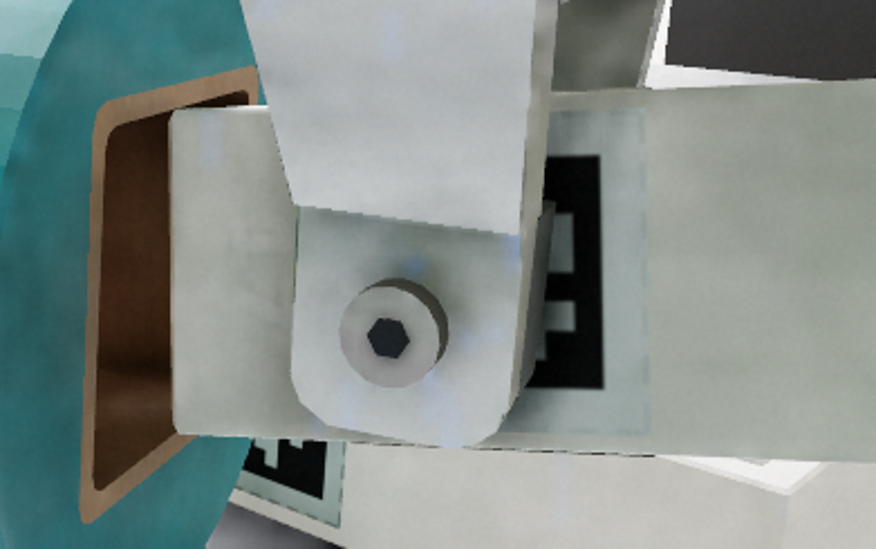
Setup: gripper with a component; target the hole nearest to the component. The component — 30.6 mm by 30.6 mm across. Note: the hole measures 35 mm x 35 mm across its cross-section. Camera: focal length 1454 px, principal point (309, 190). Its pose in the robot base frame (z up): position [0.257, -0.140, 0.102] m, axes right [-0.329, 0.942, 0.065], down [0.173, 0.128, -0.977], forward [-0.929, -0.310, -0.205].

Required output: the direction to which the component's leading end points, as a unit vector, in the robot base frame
[-0.02, -0.99, -0.15]
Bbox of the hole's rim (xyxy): [91, 87, 250, 498]
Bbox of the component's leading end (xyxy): [164, 109, 289, 435]
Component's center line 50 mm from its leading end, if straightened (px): (741, 344)

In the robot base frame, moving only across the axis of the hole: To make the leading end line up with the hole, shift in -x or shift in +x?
+x
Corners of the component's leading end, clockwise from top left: (164, 109), (285, 125), (289, 395), (169, 435)
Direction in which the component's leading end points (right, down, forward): [-0.93, 0.02, 0.35]

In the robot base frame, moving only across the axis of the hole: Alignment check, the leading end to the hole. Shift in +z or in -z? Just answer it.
-z
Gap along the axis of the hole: 5.2 mm
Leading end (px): (232, 265)

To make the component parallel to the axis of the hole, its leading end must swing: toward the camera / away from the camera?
Toward

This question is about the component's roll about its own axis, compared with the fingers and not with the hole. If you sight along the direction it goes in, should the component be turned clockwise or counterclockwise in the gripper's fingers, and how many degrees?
Counterclockwise, 11 degrees
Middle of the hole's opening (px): (178, 275)

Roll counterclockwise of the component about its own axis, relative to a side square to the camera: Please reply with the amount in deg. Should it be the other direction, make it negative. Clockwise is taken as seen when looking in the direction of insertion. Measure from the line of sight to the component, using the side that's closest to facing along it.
+2

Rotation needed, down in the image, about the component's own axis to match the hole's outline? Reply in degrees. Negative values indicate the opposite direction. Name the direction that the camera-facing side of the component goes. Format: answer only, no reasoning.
+10

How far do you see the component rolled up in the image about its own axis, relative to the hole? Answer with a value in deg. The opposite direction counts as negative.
+10
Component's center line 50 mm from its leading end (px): (744, 265)

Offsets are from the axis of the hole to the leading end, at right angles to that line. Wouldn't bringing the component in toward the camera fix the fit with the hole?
Yes

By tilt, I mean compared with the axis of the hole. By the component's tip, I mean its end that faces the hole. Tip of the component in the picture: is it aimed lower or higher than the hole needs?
lower
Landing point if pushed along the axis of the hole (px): (185, 258)
